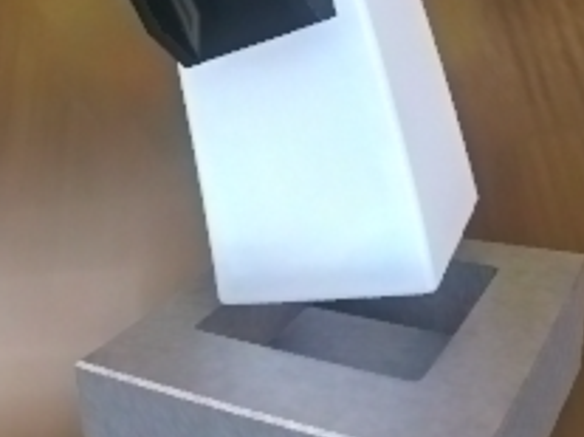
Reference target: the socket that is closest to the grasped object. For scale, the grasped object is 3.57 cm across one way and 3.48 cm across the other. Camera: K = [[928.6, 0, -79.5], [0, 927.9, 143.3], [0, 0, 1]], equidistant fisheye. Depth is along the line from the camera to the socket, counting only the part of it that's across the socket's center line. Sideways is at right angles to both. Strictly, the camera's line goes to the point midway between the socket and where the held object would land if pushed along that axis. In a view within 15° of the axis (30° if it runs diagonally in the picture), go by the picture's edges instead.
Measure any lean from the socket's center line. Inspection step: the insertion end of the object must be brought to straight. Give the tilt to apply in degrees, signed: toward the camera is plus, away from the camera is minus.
-3°
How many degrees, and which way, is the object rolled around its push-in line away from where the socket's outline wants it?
7° counterclockwise.
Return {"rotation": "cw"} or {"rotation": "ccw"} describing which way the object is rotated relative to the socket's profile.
{"rotation": "ccw"}
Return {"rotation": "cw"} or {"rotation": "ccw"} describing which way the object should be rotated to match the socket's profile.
{"rotation": "cw"}
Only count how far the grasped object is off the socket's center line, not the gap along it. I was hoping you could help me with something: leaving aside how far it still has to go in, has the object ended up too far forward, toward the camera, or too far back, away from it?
back
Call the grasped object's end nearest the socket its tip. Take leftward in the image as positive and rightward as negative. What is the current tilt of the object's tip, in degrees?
-10°
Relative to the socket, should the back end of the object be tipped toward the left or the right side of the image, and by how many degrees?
Toward the right side, 10 degrees
